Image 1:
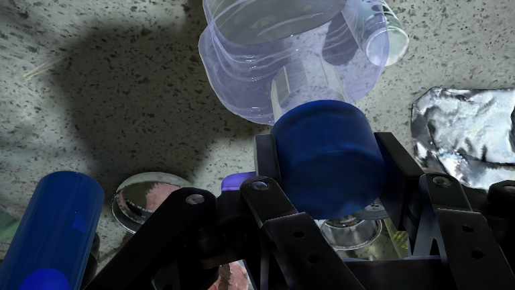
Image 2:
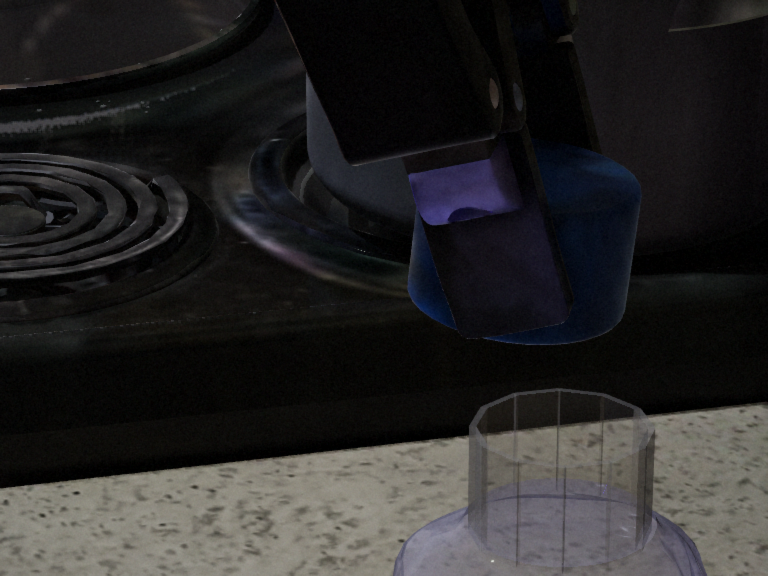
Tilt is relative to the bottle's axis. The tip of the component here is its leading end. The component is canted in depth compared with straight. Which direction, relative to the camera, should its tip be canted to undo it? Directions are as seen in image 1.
Away from the camera

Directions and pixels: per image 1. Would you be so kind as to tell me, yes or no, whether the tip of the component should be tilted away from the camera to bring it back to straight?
Yes

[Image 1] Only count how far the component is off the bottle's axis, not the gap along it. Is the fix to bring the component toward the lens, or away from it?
Away from the lens, 10 mm.

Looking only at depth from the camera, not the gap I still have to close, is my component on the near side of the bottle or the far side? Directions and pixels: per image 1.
It's on the near side.

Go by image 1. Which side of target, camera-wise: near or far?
Near.
